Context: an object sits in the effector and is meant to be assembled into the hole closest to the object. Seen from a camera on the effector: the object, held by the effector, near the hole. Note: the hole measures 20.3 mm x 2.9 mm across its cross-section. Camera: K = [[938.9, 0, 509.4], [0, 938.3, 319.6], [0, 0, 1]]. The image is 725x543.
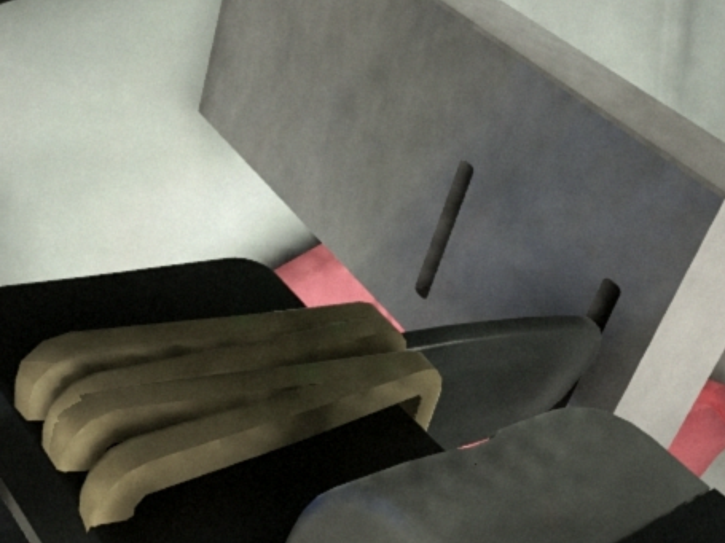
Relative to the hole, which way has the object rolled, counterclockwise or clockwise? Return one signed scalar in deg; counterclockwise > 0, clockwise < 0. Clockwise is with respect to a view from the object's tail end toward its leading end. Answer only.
-12

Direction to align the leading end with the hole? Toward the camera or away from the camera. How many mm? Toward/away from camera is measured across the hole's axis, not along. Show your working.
Leading end at (577, 369), hole at (578, 355)
Gap along the axis ≈ 1.4 mm
Pushed straight in, it lands at (585, 368)
Its miss has a component of 4.4 px toward the camera
Scale that way ≈ 6.49 px/mm
Offset = 4.4 / 6.49 = 0.7 mm
Answer: away, 0.7 mm
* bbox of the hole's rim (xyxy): [542, 278, 618, 428]
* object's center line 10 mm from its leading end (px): (515, 381)
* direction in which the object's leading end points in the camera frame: [0.70, -0.09, 0.70]
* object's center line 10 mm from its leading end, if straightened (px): (514, 381)
